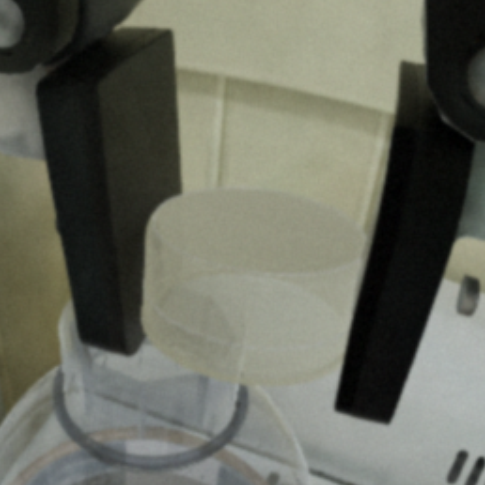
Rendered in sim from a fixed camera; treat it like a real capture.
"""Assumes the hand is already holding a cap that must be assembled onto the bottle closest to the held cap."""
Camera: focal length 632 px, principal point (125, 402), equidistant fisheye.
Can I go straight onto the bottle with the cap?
No. Swing the cap's back end 8° to the near side, pivoting on its lower end. Move the cap 12 mm left. Then slide it straight on.

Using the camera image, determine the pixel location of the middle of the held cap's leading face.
(250, 319)

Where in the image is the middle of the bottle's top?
(153, 330)

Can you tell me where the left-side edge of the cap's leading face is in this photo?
(141, 310)

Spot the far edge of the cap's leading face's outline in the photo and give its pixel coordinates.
(249, 270)

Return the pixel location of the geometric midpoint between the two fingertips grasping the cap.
(251, 336)

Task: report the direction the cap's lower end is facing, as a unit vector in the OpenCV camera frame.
[0.01, 0.77, 0.64]

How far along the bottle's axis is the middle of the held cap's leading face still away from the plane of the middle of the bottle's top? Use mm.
4 mm

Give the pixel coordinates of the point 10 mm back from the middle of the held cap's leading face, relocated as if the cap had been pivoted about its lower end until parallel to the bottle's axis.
(260, 254)

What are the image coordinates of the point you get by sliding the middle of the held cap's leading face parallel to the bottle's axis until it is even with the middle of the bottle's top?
(246, 341)
